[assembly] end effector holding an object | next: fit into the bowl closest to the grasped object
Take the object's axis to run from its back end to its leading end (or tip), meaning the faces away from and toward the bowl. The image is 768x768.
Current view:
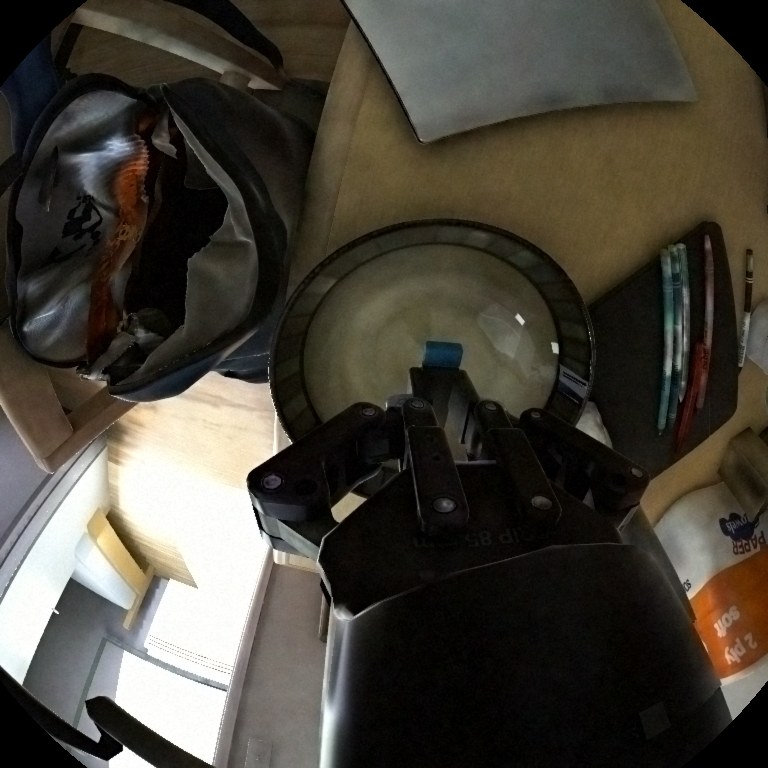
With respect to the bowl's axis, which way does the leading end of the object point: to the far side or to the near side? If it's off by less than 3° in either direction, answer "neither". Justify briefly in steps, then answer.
Leading end at (433, 396)
10 mm back along its center line: (434, 409)
If it were straight, that would be at (434, 406)
The difference has a component of 2.3 px to the far side
At about 1.56 px/mm, that's 2.3 / 1.56 = 1.5 mm
Its back end leans asin(1.5 / 10) = 9° that way, so its leading end points to the near side
Answer: near side
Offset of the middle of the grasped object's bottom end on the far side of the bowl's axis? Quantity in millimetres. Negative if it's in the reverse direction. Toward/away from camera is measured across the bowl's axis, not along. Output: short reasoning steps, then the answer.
Leading end at (433, 396), bowl at (438, 400)
Gap along the axis ≈ 6.8 mm
Pushed straight in, it lands at (432, 389)
Its miss has a component of 12.5 px to the near side
Scale that way ≈ 1.46 px/mm
Offset = 12.5 / 1.46 = 8.6 mm
Answer: -8.6
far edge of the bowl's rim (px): (453, 504)
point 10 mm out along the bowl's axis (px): (440, 411)
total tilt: 9°
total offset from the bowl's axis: 8.9 mm
